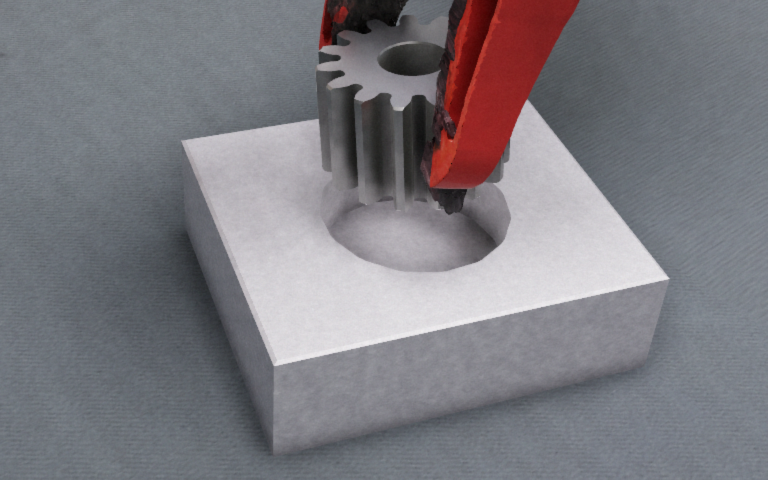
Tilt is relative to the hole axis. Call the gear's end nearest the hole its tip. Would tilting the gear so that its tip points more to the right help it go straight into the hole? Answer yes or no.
no

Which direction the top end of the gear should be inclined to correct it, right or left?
It should be inclined to the right.

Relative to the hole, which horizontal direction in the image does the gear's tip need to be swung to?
Left

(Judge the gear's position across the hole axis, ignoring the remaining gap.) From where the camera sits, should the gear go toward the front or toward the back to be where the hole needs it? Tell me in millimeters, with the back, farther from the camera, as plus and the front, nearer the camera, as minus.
+2 mm

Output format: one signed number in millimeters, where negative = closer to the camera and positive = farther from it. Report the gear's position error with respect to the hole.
-2

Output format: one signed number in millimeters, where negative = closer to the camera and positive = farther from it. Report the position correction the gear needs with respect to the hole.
2

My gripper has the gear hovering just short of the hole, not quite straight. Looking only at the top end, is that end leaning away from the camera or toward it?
Away from the camera.

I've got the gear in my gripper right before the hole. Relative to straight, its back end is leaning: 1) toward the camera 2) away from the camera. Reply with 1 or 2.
2

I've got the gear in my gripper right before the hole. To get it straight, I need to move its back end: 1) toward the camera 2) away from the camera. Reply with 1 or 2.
1

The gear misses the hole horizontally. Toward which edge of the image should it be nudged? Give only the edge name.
right

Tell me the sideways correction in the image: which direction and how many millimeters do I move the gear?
Right, 1 mm

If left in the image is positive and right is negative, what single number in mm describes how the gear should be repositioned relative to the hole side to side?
-1 mm
